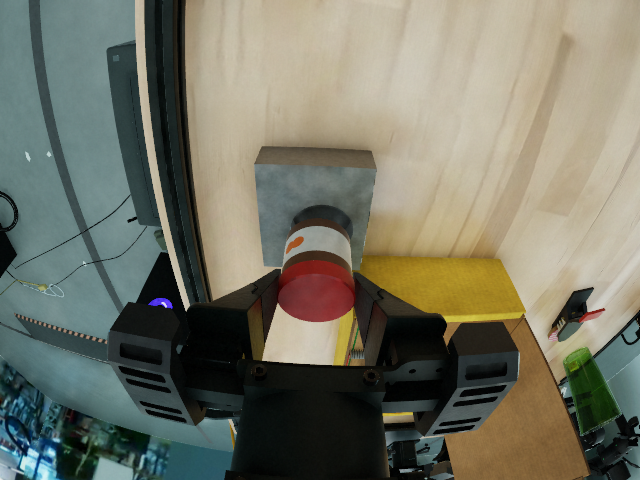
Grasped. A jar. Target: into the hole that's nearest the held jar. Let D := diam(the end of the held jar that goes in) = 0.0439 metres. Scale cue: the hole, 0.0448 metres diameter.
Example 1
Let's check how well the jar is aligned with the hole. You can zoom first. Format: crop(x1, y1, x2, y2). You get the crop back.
crop(240, 190, 410, 360)
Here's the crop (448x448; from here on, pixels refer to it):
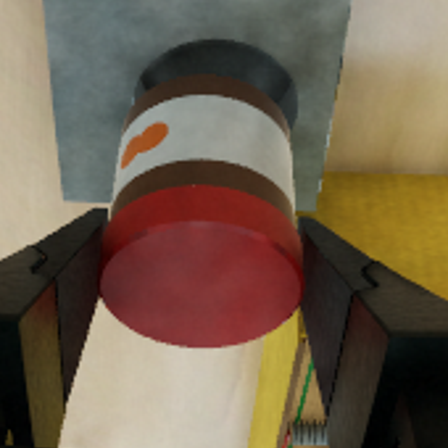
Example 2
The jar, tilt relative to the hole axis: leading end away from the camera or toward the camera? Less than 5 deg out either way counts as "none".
none
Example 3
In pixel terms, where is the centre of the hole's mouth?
(215, 107)
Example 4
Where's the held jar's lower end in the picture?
(205, 135)
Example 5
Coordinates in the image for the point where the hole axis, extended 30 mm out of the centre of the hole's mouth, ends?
(214, 184)
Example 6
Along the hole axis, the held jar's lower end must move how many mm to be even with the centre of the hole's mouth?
9 mm
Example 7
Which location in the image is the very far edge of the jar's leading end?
(204, 192)
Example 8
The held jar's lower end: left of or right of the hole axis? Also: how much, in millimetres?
left, 2 mm
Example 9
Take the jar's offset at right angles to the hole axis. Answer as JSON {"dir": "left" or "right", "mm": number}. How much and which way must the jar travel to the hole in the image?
{"dir": "right", "mm": 2}
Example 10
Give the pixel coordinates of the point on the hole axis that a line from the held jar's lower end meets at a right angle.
(215, 130)
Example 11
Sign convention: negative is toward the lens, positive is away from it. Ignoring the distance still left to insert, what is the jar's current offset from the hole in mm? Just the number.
2
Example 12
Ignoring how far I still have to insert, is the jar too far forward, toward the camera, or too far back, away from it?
It's too far back.
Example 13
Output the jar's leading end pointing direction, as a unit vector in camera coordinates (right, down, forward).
[0.02, -0.67, 0.75]
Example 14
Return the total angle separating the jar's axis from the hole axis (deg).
1.3 deg
